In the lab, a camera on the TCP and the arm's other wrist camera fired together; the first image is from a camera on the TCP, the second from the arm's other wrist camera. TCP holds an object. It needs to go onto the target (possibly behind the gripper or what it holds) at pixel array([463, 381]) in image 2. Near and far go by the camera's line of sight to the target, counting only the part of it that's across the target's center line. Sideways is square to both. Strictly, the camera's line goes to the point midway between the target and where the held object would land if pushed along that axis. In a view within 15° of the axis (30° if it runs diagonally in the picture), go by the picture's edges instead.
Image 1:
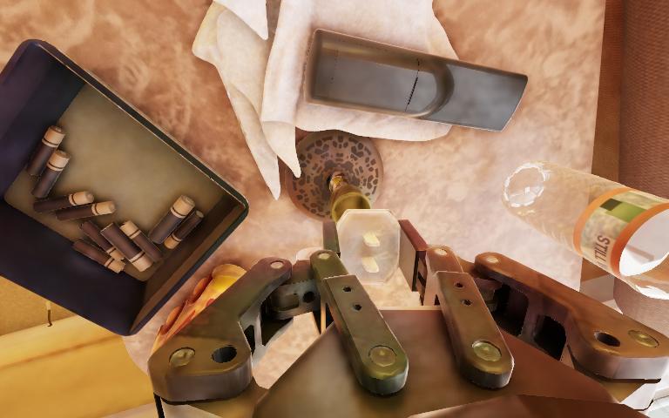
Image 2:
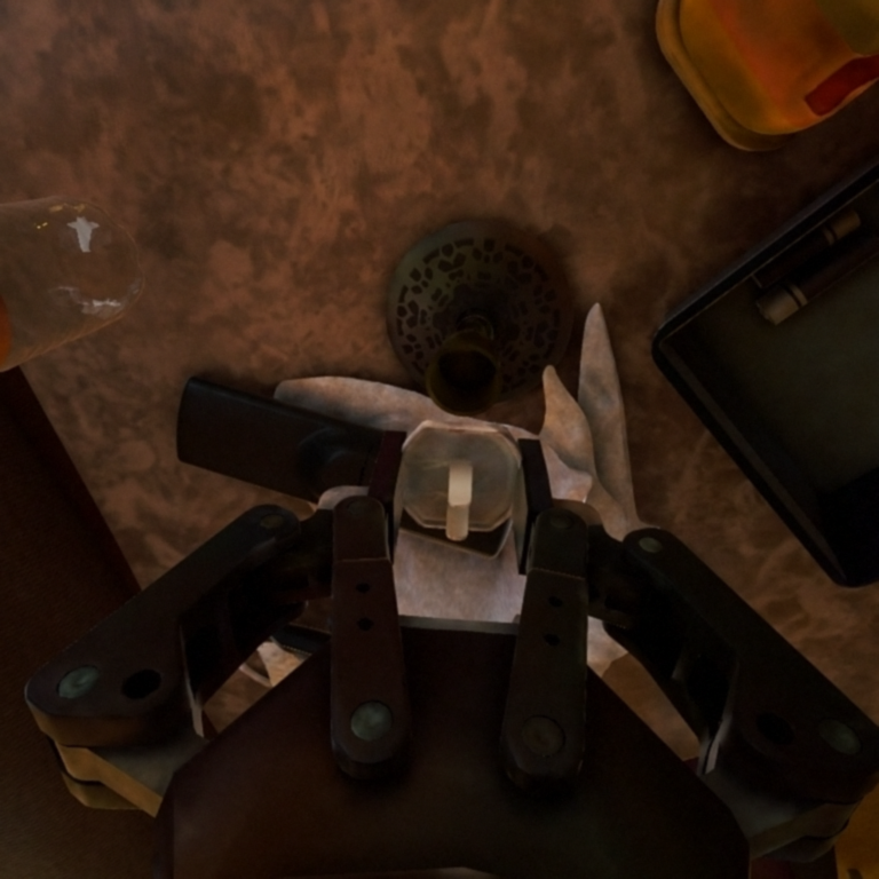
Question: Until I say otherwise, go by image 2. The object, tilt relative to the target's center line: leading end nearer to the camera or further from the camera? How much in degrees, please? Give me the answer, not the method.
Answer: 12° nearer

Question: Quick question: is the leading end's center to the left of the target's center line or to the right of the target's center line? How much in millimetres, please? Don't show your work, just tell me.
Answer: 5 mm right

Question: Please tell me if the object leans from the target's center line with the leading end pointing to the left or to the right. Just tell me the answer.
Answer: left

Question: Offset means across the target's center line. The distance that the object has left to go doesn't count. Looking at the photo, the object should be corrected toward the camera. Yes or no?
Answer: Yes

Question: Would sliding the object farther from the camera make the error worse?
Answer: Yes
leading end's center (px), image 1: [366, 246]
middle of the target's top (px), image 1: [352, 212]
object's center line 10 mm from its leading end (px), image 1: [370, 252]
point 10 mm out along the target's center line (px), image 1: [355, 217]
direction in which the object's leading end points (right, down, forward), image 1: [-0.07, -0.17, 0.98]
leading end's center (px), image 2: [460, 475]
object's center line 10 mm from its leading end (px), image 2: [459, 499]
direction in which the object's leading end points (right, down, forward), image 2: [0.06, -0.63, 0.77]
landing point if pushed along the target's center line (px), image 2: [473, 396]
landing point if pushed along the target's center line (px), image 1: [346, 204]

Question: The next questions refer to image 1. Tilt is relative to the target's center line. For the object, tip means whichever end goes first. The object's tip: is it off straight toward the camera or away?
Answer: Away, by 13°.

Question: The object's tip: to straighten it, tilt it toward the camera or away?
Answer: Toward, by 13°.
